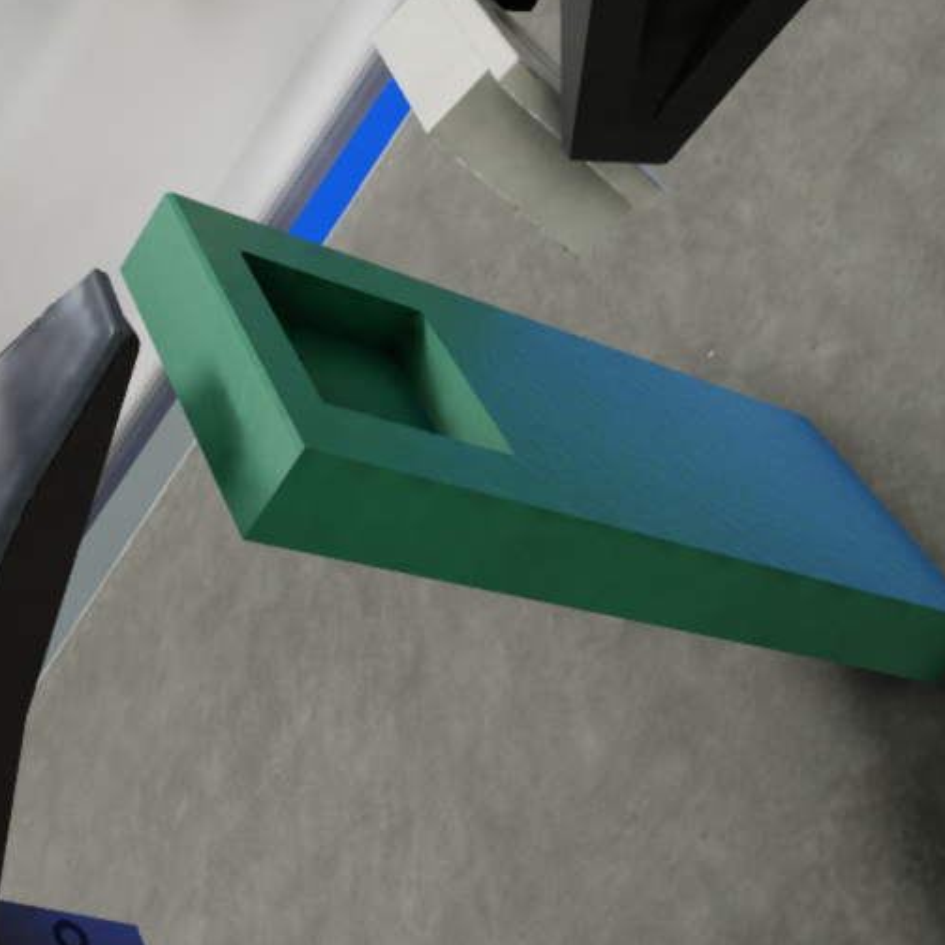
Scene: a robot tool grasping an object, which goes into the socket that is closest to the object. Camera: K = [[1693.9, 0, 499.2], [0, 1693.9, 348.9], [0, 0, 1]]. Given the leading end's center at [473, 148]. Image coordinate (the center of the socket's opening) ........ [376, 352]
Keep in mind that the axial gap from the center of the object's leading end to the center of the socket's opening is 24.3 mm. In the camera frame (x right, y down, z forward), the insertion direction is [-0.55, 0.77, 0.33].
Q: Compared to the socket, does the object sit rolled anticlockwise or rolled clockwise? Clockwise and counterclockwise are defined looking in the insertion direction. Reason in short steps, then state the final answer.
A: Across its leading end, its midline runs from [396, 83] to [544, 208]
Matched to the socket, that would run from [402, 92] to [537, 198]
So it's rolled about 10° clockwise
Answer: clockwise
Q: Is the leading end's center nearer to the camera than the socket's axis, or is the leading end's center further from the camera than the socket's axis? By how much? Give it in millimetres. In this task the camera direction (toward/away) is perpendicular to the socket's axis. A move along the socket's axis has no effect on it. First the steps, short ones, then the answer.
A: Leading end at [473, 148], socket at [376, 352]
Gap along the axis ≈ 24.3 mm
Pushed straight in, it lands at [347, 336]
Its miss has a component of 3.3 px nearer to the camera
Scale that way ≈ 3.57 px/mm
Offset = 3.3 / 3.57 = 0.9 mm
Answer: 0.9 mm nearer
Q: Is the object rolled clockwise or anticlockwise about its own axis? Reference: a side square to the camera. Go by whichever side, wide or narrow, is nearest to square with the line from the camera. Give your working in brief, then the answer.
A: Across its leading end, its midline runs from [396, 83] to [544, 208]
Square to the camera, that would run from [393, 70] to [551, 225]
So it's rolled about 29° anticlockwise
Answer: anticlockwise
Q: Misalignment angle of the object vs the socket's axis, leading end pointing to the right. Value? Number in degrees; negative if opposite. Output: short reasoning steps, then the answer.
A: Leading end at [473, 148]
10 mm back along its center line: [543, 75]
If it were straight, that would be at [528, 65]
The difference has a component of 18.0 px to the right
At about 10.26 px/mm, that's 18.0 / 10.26 = 1.8 mm
Its tail end leans asin(1.8 / 10) = 10° that way, so its leading end points to the left
Answer: -10
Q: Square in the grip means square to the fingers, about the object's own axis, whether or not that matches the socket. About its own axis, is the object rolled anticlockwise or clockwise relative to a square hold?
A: clockwise
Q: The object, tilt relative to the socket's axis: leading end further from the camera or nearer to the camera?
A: nearer
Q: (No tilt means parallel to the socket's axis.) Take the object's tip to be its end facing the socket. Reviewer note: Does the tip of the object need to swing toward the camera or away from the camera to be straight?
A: The tip needs to swing 7° away from the camera.
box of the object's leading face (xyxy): [369, 38, 580, 262]
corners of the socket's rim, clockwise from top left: [238, 249], [420, 311], [516, 456], [323, 402]
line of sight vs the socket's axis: 68°
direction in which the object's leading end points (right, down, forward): [-0.69, 0.69, 0.21]
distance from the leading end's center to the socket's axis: 3.6 mm
